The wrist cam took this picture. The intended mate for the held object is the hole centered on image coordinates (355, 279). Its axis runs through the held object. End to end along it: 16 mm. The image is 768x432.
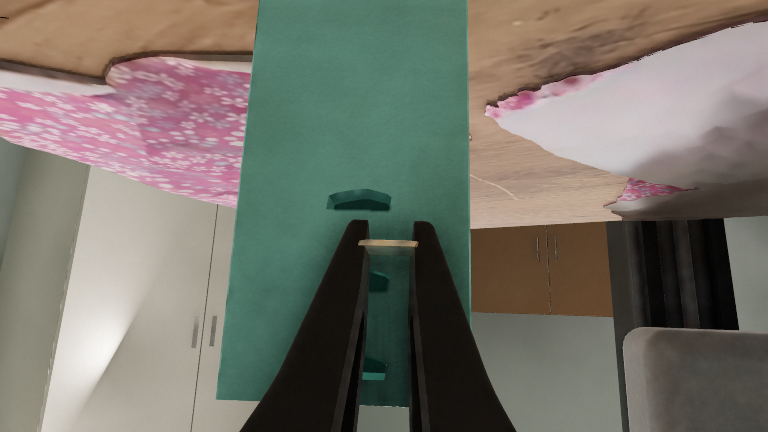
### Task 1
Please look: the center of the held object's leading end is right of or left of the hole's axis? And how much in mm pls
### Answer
7.4 mm right
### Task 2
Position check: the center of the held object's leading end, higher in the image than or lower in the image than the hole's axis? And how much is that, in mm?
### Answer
4.6 mm higher
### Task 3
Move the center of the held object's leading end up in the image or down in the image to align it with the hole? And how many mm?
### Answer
4.6 mm down
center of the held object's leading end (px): x=388, y=252
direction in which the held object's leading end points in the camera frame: [0.02, 0.19, 0.98]
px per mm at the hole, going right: 4.6
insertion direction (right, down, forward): [0.02, 0.21, 0.98]
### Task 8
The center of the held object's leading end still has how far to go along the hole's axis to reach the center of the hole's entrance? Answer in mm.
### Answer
Unclear when looking along the axis: roughly 8 to 19 mm. A look from the side would help.
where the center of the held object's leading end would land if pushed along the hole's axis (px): x=389, y=258
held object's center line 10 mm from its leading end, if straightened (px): x=387, y=245
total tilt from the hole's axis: 1°
